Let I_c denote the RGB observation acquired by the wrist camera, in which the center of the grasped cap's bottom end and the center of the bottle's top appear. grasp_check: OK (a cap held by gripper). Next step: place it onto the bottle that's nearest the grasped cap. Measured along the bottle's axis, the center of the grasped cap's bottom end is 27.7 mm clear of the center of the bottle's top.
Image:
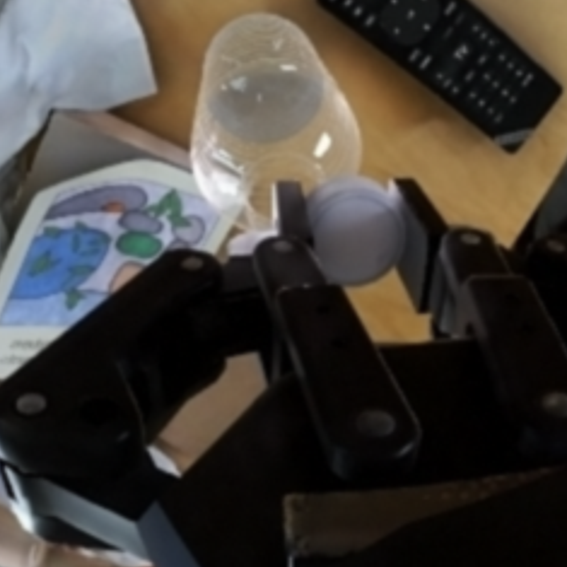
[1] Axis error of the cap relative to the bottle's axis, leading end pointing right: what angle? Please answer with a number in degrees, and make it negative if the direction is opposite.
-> -2
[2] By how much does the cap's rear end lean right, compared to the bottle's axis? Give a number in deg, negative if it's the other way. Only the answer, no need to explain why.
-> +2
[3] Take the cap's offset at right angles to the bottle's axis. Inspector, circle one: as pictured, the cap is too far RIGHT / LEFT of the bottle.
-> Right
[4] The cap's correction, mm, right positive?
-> -15.1 mm
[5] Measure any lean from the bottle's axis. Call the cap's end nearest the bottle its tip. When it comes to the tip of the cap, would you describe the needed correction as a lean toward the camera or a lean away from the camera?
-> Toward
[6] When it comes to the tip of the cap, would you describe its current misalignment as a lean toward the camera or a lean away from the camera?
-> Away
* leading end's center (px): (346, 225)
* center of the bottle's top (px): (283, 194)
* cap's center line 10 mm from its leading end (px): (353, 238)
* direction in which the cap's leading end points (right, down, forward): [-0.03, -0.20, 0.98]
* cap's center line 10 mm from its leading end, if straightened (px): (353, 243)
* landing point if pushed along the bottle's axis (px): (331, 184)
